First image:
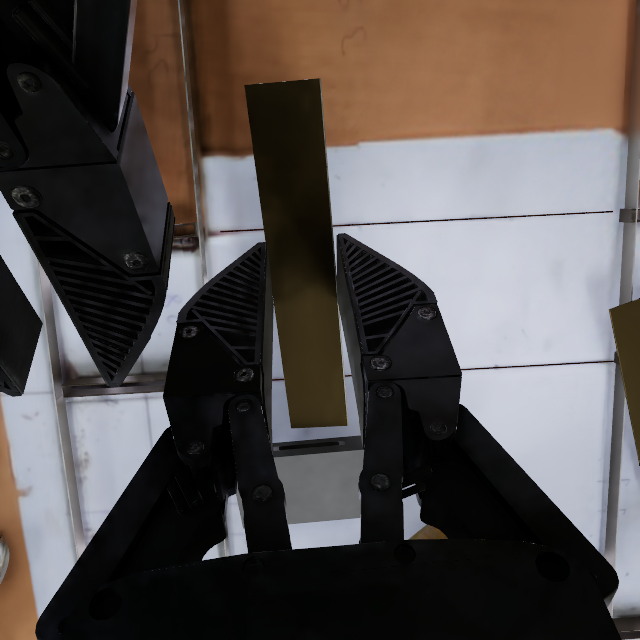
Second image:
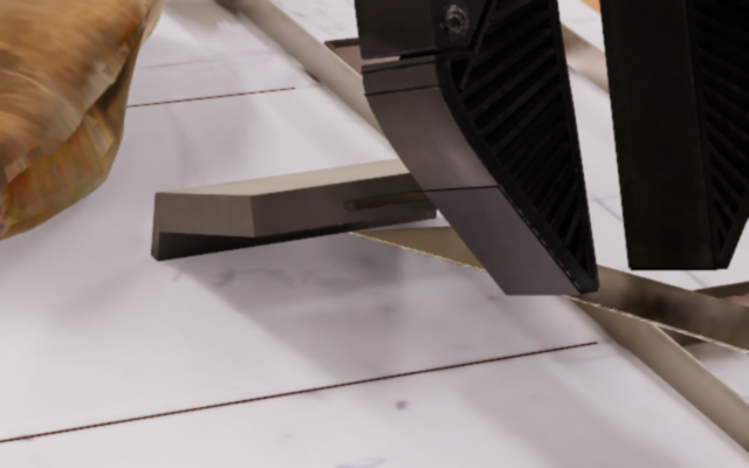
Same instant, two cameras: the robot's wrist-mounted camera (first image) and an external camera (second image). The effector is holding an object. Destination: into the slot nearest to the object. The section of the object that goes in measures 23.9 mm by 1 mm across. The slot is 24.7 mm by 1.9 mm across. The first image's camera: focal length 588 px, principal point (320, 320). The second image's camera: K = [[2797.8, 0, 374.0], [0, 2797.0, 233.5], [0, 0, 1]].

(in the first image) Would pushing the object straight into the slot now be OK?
No. Tilt the object's tail end 8° closer to the camera, pivoting on its leading end. Turn it 5° counterclockwise, as seen from its tail end. Shift the object 5 mm left and 6 mm closer to the camera. Then push it straight in.
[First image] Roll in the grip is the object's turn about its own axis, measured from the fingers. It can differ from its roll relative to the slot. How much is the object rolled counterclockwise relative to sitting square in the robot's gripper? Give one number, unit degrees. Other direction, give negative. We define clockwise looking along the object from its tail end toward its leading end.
-5
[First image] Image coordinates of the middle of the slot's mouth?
(309, 445)
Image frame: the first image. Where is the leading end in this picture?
(319, 426)
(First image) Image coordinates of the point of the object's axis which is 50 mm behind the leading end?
(308, 319)
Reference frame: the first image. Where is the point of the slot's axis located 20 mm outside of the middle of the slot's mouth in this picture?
(305, 410)
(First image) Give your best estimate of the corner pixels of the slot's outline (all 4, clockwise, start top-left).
(278, 446), (339, 441), (339, 444), (278, 450)
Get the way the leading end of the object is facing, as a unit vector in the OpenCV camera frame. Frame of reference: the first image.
[0.09, 0.88, 0.46]
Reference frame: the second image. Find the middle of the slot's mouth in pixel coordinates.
(409, 196)
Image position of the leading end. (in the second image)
(401, 230)
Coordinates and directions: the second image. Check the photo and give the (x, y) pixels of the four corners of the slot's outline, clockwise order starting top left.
(353, 200), (462, 184), (463, 193), (354, 210)
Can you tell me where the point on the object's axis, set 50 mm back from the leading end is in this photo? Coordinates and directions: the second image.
(548, 273)
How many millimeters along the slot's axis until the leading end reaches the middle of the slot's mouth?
4 mm
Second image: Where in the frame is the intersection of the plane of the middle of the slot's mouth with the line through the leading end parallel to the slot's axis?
(390, 230)
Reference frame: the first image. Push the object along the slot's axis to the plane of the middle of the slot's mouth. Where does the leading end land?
(320, 434)
